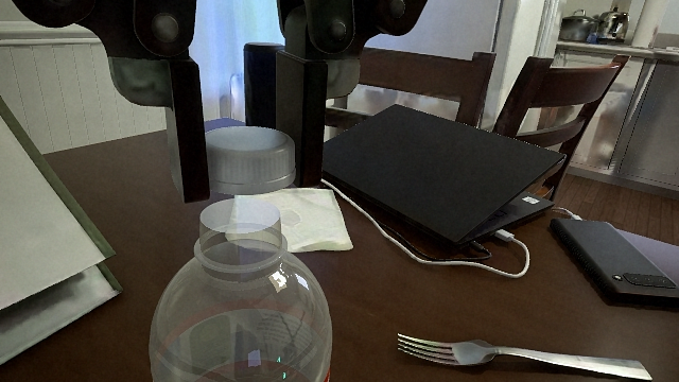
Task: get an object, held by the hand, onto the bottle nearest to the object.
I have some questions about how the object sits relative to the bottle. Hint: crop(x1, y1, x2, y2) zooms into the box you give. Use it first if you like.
crop(160, 80, 360, 280)
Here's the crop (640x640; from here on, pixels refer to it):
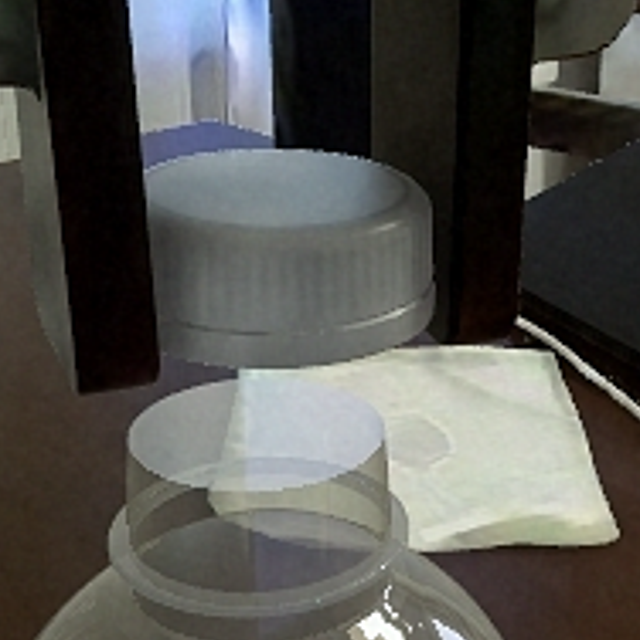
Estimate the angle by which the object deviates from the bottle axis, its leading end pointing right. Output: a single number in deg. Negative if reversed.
0
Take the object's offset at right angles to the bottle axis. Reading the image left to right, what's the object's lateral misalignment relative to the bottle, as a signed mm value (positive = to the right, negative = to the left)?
+2.1 mm
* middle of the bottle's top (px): (258, 430)
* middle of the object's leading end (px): (278, 307)
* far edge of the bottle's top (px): (258, 377)
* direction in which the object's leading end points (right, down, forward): [-0.07, 0.91, 0.40]
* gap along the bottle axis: 13.6 mm
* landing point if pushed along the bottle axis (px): (281, 436)
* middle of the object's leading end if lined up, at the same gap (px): (254, 301)
